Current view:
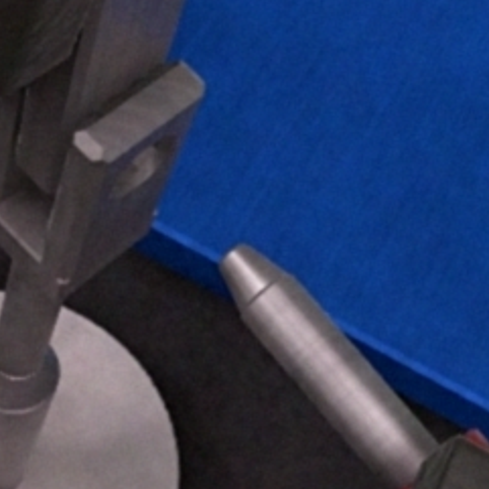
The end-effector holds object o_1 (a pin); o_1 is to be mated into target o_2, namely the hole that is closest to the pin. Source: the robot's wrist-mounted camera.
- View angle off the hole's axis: 75°
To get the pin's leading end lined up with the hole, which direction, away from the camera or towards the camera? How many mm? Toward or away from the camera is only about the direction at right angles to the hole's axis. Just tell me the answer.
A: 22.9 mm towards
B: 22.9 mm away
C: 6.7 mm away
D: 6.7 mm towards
C
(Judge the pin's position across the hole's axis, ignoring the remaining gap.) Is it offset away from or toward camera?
Toward
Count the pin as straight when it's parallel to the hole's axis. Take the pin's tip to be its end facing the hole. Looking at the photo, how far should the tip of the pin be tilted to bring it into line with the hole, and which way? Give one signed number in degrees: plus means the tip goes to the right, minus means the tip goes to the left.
-4°
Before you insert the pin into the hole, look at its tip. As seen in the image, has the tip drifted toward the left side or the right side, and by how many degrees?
The right side, 4 degrees
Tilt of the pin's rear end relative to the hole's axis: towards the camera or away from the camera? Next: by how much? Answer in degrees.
Towards, 2°
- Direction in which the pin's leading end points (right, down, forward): [-0.65, -0.75, 0.10]
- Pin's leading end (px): (229, 253)
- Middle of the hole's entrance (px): (142, 166)
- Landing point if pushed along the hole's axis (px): (127, 148)
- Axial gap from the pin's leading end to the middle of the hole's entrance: 11.2 mm
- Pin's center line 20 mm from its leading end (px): (404, 456)
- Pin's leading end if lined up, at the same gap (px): (238, 264)
